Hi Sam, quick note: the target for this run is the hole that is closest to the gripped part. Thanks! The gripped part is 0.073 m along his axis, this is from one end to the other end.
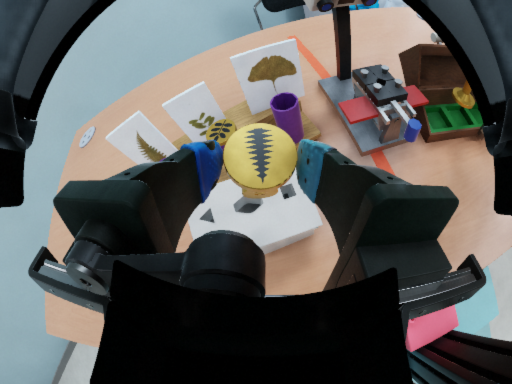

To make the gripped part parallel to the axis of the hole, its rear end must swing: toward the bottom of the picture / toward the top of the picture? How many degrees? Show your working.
Leading end at (259, 194)
50 mm back along its center line: (260, 170)
If it were straight, that would be at (261, 170)
The difference has a component of 0.1 px toward the top of the picture
At about 1.48 px/mm, that's 0.1 / 1.48 = 0.1 mm
Its rear end leans asin(0.1 / 50) = 0° that way
Answer: 0 deg
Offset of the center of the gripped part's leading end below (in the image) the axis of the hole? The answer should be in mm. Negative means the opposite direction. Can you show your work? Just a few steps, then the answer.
Leading end at (259, 194), hole at (248, 203)
Gap along the axis ≈ 34.2 mm
Pushed straight in, it lands at (259, 204)
Its miss has a component of 0.4 px toward the bottom of the picture
Scale that way ≈ 0.99 px/mm
Offset = 0.4 / 0.99 = 0.4 mm
Answer: 0.4
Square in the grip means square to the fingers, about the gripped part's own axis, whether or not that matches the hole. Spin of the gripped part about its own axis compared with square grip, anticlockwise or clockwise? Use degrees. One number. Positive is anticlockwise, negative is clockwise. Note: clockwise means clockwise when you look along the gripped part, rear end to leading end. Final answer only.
5
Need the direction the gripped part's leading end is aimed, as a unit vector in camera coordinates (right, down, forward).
[0.01, 0.30, 0.95]
